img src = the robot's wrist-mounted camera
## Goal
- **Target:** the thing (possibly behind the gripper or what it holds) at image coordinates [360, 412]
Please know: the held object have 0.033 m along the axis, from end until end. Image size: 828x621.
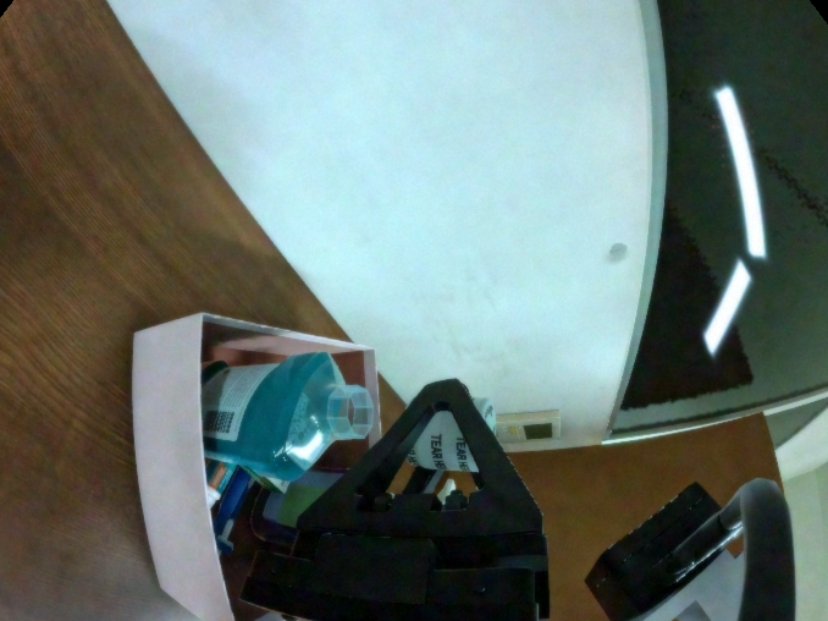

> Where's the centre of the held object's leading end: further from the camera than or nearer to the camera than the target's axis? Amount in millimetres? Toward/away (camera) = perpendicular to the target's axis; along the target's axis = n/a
Nearer, 1.2 mm

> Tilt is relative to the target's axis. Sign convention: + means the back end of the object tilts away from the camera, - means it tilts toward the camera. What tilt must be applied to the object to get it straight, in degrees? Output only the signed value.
+2.8

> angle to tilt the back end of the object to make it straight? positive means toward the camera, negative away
-2.8°

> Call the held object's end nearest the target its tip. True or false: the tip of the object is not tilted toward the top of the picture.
False

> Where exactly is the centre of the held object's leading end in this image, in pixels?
(415, 429)

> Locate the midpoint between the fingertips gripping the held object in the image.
(448, 404)

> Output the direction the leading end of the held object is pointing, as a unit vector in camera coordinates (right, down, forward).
[-0.90, 0.05, 0.43]

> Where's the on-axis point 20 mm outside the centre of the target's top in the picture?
(398, 411)

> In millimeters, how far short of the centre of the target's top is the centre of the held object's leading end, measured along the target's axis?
28.5 mm

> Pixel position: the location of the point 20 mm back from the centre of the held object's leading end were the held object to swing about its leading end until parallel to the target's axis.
(460, 428)

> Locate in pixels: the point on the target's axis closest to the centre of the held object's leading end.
(416, 411)

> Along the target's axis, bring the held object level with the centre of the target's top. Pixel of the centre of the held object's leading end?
(359, 429)
